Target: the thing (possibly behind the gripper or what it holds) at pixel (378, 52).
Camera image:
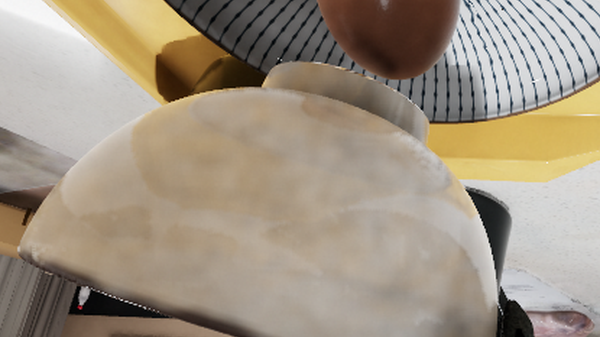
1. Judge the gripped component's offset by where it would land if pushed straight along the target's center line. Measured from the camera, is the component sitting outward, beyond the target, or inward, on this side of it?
Outward
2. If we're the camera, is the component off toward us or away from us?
away from us
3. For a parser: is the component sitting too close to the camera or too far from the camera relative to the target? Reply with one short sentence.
It is too far from the camera.
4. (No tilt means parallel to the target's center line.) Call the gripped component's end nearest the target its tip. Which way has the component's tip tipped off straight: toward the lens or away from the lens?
Toward the lens, by 11°.
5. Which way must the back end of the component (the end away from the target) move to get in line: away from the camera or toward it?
Toward it
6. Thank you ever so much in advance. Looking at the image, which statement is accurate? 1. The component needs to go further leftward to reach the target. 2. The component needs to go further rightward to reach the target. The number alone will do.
2
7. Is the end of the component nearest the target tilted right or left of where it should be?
right
